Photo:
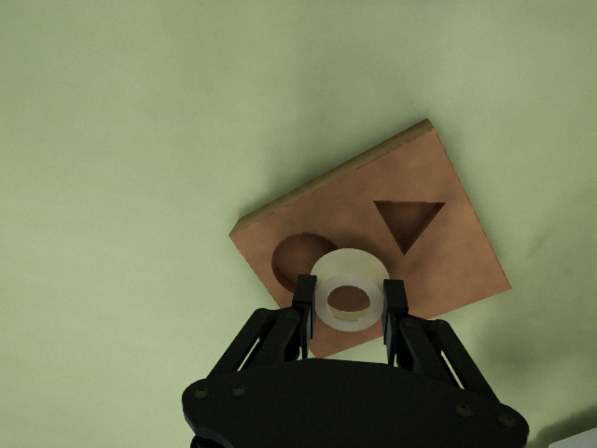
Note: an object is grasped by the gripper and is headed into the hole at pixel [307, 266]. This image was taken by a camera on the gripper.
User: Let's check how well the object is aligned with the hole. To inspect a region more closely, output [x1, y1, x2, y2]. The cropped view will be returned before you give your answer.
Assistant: [240, 140, 500, 400]
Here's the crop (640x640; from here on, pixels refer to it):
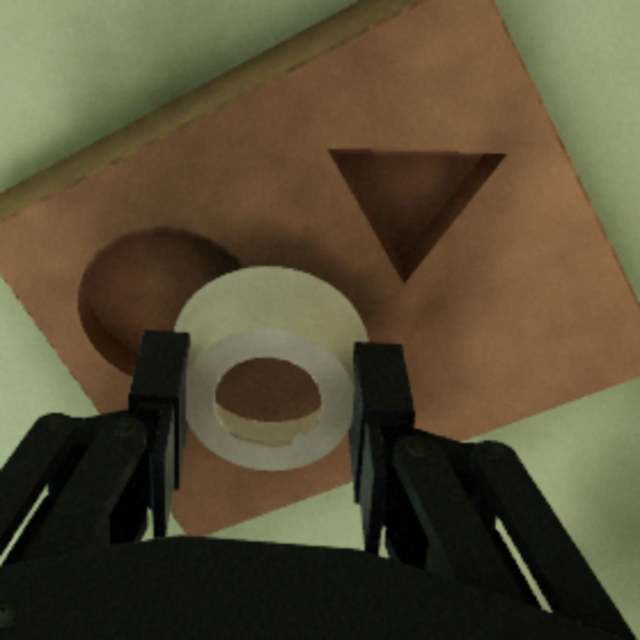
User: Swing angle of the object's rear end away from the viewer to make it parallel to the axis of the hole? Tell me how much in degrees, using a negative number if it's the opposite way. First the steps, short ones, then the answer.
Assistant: Leading end at [269, 351]
10 mm back along its center line: [268, 383]
If it were straight, that would be at [267, 383]
The difference has a component of 0.2 px away from the viewer
At about 4.78 px/mm, that's 0.2 / 4.78 = 0.0 mm
Its rear end leans asin(0.0 / 10) = 0° that way
Answer: 0
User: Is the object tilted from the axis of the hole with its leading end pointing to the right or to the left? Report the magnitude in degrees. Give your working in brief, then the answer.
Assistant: Leading end at [269, 351]
10 mm back along its center line: [268, 383]
If it were straight, that would be at [267, 383]
The difference has a component of 0.6 px to the right
At about 5.79 px/mm, that's 0.6 / 5.79 = 0.1 mm
Its rear end leans asin(0.1 / 10) = 1° that way, so its leading end points to the left
Answer: Left, 1°
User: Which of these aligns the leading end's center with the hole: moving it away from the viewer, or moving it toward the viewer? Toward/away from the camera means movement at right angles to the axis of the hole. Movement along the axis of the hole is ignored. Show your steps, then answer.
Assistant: Leading end at [269, 351], hole at [167, 309]
Gap along the axis ≈ 19.7 mm
Pushed straight in, it lands at [271, 297]
Its miss has a component of 27.3 px toward the viewer
Scale that way ≈ 4.26 px/mm
Offset = 27.3 / 4.26 = 6.4 mm
Answer: Away
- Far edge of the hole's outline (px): [158, 384]
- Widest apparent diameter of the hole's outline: 183 px
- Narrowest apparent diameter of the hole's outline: 155 px
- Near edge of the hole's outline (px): [176, 228]
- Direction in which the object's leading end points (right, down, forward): [0.13, -0.43, 0.90]
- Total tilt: 1°
